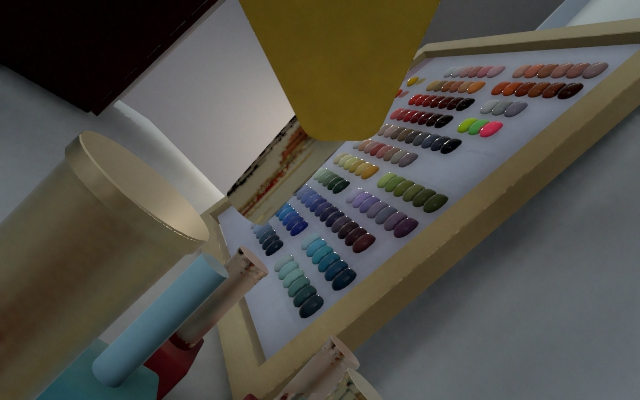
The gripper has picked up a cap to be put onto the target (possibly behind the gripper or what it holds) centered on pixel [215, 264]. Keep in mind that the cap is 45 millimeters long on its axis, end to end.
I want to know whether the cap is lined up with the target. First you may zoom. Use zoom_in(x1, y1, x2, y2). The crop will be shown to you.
zoom_in(100, 100, 350, 350)
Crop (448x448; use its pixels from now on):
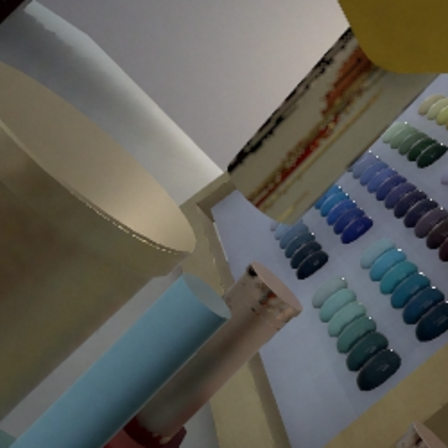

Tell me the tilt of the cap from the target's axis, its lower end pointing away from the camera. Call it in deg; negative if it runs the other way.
+14

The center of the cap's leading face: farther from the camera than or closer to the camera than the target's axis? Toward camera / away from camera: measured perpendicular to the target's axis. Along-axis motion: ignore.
closer

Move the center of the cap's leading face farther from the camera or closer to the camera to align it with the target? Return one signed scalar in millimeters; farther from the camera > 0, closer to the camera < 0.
+3.2

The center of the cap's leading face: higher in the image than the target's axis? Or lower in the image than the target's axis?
higher

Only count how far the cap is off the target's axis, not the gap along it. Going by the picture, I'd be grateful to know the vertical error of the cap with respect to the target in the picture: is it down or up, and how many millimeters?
Up, 4.6 mm
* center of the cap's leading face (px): (263, 192)
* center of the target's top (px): (207, 295)
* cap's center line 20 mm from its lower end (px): (359, 88)
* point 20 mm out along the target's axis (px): (306, 196)
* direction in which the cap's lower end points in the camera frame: [-0.68, 0.70, 0.19]
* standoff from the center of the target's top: 16.4 mm
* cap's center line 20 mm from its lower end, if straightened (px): (364, 92)
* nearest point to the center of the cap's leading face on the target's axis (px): (288, 214)
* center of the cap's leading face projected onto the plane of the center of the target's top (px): (179, 277)
